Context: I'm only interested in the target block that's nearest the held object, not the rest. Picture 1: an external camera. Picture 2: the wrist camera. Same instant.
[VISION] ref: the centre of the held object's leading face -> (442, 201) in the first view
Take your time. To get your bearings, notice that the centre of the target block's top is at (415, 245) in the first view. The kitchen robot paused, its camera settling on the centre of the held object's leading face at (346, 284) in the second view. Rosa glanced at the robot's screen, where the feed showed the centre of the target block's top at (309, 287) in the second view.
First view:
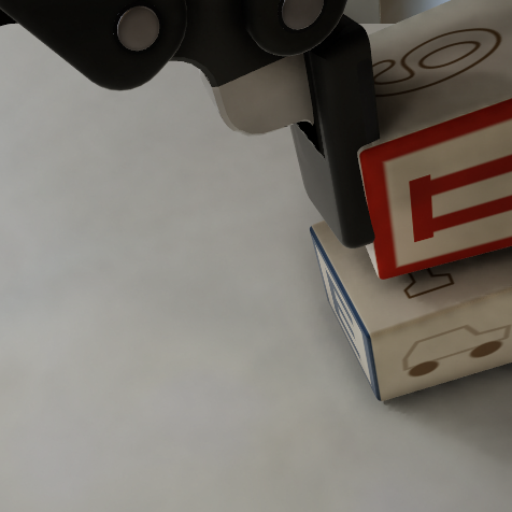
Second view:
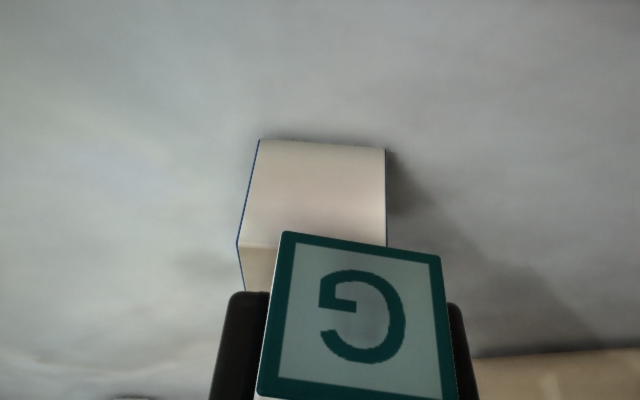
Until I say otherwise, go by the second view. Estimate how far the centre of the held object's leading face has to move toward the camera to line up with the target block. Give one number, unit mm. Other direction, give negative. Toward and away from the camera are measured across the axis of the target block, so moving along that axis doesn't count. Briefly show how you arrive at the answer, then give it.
The second view: leading end at (346, 284), target block at (309, 287)
The first view: leading end at (442, 201), target block at (415, 245)
Let g be the gap along the axis, d the offset away from the second view's camera, and s the offset to the right in the second view
s ≈ 7.6 mm
In the second view it looks -1.3 mm out along the axis: 0.89 g + 0.46 d - 0.02 s = -1.3
In the first view it looks 7.9 mm out along the axis: 0.6 g - 0.73 d + 0.33 s = 7.9
Solving: g = 1.8 mm, d = -5.9 mm
Answer: -5.9
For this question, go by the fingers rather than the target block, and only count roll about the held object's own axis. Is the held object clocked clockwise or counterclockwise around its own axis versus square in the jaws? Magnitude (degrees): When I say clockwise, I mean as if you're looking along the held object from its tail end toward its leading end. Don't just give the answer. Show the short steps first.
Across its leading end, its midline runs from (273, 273) to (416, 295)
Square in the fingers, that would run from (273, 279) to (419, 290)
So it's rolled about 8° clockwise
Answer: Clockwise, 8 degrees
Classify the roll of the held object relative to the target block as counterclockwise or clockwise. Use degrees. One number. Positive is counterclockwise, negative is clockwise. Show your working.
Across its leading end, its midline runs from (273, 273) to (416, 295)
Matched to the target block, that would run from (273, 278) to (419, 290)
So it's rolled about 7° clockwise
Answer: -7
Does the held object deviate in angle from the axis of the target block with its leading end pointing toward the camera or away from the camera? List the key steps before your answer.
Leading end at (346, 284)
20 mm back along its center line: (342, 380)
If it were straight, that would be at (341, 384)
The difference has a component of 3.1 px toward the camera
At about 1.81 px/mm, that's 3.1 / 1.81 = 1.7 mm
Its tail end leans asin(1.7 / 20) = 5° that way, so its leading end points away from the camera
Answer: Away
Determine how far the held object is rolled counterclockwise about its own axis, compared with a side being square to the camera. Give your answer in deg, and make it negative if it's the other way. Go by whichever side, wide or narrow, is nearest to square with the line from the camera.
-11
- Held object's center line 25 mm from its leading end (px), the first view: (438, 86)
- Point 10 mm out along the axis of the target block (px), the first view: (414, 211)
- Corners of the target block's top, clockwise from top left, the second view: (233, 244), (389, 257), (371, 322), (246, 311)
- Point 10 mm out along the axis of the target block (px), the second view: (305, 331)
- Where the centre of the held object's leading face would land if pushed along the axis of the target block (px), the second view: (346, 277)
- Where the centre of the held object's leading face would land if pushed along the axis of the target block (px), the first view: (442, 208)
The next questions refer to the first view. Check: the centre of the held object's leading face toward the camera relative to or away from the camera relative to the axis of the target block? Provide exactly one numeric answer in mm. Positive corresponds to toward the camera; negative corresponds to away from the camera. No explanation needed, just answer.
-8.6
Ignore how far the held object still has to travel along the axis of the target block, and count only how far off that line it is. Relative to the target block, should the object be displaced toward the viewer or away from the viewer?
Toward the viewer
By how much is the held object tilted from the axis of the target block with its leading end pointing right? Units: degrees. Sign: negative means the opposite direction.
2
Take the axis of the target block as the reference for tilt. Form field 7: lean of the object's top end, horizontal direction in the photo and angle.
Left, 2°
